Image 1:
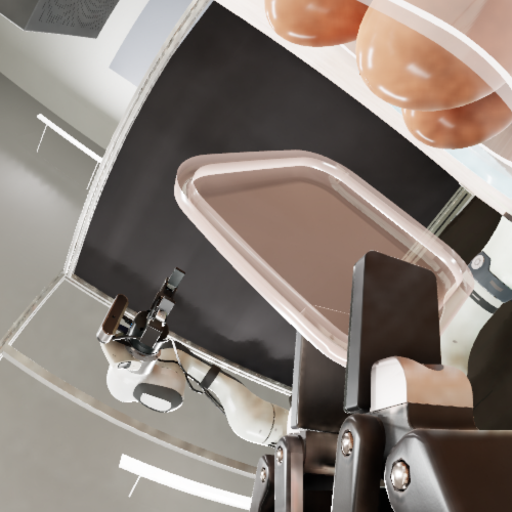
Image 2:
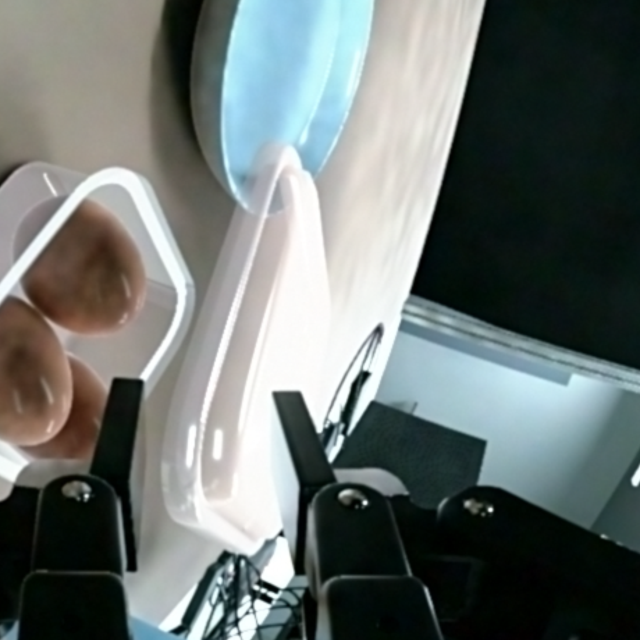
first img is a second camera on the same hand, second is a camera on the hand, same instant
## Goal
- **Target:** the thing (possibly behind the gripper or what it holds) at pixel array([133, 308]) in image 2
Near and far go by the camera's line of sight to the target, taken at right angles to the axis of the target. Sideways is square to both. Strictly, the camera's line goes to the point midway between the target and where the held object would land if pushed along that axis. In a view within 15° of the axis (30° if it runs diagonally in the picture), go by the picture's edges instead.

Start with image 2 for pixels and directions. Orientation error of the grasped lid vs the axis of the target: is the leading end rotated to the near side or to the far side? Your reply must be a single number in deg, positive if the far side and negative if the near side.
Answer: -3
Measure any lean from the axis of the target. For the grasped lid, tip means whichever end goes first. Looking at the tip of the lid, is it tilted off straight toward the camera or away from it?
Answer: Toward
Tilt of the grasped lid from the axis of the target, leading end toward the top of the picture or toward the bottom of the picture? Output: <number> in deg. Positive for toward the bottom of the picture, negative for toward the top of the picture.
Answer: +15
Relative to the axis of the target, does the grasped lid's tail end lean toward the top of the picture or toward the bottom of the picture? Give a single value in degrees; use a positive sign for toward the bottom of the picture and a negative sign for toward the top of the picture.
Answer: -15
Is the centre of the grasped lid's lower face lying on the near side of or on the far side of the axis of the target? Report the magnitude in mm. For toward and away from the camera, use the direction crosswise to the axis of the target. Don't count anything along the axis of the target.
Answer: far side, 2.1 mm
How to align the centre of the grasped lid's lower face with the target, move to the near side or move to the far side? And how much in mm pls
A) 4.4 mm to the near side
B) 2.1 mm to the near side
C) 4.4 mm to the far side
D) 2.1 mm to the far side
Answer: B
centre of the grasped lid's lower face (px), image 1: (343, 225)
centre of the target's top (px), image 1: (417, 138)
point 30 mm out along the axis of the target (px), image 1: (366, 204)
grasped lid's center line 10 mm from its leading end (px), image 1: (332, 245)
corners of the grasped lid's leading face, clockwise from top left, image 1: (153, 158), (322, 149), (484, 273), (396, 397)
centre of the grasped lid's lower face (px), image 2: (255, 366)
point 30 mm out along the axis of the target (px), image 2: (217, 349)
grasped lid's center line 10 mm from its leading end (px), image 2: (290, 372)
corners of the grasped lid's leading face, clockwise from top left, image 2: (271, 104), (306, 305), (244, 559), (138, 498)
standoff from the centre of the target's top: 41.5 mm
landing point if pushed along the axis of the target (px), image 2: (136, 310)
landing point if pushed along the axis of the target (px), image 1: (413, 135)
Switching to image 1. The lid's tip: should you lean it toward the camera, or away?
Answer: away
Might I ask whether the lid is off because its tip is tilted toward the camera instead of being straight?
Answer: Yes
